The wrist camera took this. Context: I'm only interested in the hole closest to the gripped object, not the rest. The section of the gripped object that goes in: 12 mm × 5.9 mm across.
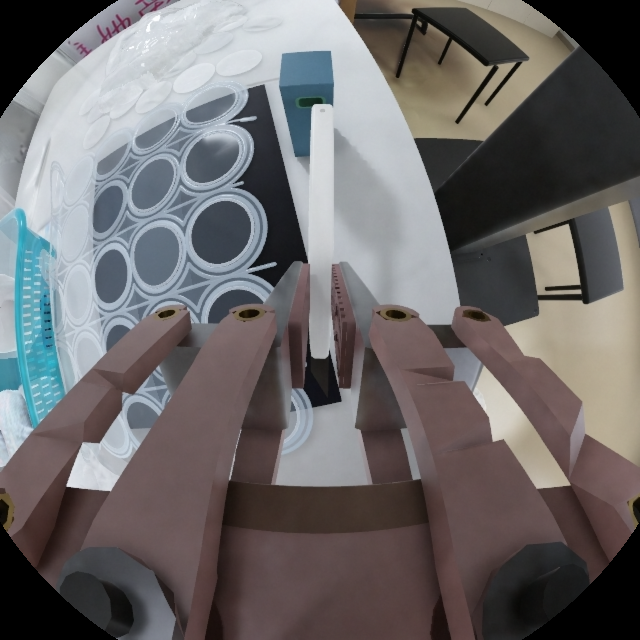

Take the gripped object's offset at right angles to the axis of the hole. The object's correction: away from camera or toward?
Away from the camera.

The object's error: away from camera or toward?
Toward the camera.

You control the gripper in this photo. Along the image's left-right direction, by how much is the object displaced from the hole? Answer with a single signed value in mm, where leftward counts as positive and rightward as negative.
-6.8 mm

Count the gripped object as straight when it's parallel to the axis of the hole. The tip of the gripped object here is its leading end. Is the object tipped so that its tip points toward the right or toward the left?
Its tip points toward the right.

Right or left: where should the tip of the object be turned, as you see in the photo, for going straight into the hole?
left

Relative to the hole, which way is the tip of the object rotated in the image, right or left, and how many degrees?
Right, 2.0 degrees
